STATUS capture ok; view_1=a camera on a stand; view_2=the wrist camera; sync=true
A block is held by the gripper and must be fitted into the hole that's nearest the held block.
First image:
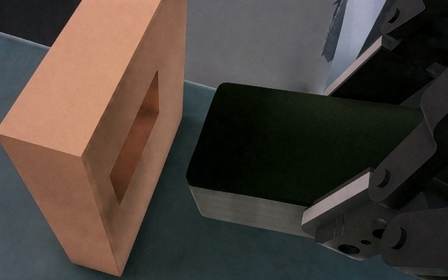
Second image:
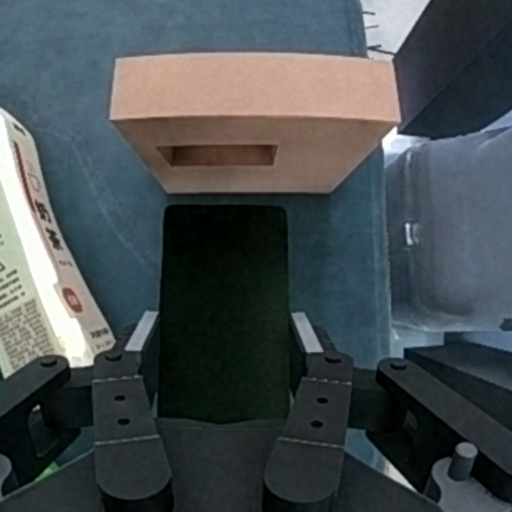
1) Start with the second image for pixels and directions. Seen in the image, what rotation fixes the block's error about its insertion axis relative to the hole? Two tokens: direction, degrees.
anticlockwise 3
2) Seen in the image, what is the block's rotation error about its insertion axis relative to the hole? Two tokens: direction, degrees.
clockwise 3
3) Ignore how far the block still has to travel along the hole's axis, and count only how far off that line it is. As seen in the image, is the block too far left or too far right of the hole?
Too far right
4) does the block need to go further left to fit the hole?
yes
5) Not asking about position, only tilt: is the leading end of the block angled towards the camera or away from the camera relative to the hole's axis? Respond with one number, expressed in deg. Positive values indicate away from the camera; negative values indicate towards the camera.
12
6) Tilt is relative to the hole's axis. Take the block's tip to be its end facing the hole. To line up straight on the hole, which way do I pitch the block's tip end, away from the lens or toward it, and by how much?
Toward the lens, 12°
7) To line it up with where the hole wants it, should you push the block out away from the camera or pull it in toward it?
Push out
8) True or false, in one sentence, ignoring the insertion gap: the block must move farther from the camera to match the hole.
True, it must move farther from the camera.
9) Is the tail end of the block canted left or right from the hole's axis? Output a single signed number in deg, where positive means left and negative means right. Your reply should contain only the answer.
1
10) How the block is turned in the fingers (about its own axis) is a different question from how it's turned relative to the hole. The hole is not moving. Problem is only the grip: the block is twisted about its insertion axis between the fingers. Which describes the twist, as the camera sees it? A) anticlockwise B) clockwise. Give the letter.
B
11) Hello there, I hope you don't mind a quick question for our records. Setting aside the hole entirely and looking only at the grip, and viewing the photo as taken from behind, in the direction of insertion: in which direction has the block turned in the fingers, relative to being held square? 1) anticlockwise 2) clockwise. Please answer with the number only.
2
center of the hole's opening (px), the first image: (137, 139)
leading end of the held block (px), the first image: (206, 148)
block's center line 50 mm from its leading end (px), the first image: (334, 170)
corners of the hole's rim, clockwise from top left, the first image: (158, 67), (159, 113), (117, 210), (109, 174)
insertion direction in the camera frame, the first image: [-0.96, -0.27, 0.05]
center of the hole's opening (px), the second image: (218, 156)
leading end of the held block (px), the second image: (225, 216)
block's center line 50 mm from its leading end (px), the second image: (223, 336)
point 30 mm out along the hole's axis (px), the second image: (217, 223)
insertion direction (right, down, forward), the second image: [0.00, -1.00, 0.06]
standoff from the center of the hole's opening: 2.73 cm
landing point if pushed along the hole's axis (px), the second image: (225, 154)
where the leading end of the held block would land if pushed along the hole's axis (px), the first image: (140, 130)
